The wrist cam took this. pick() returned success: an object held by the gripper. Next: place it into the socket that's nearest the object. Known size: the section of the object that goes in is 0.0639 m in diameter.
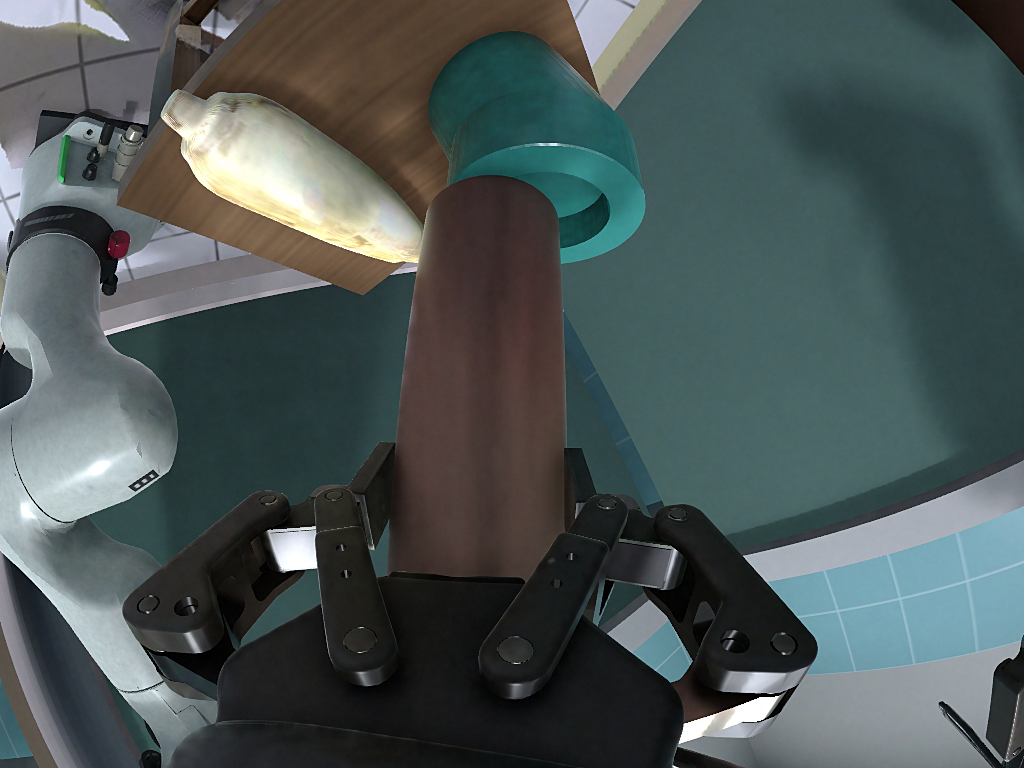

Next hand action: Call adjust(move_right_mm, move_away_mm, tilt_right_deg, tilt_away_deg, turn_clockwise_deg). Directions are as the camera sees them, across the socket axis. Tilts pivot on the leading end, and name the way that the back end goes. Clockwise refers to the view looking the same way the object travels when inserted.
adjust(25.8, 2.3, 0, 6, 0)
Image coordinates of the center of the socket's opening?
(545, 215)
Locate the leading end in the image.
(492, 219)
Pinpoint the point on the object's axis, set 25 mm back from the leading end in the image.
(490, 260)
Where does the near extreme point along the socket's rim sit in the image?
(549, 171)
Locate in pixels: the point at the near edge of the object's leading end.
(489, 173)
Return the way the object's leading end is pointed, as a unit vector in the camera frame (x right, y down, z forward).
[0.02, -0.93, 0.36]
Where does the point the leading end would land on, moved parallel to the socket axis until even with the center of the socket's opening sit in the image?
(492, 212)
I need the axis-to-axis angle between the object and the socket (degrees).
6°
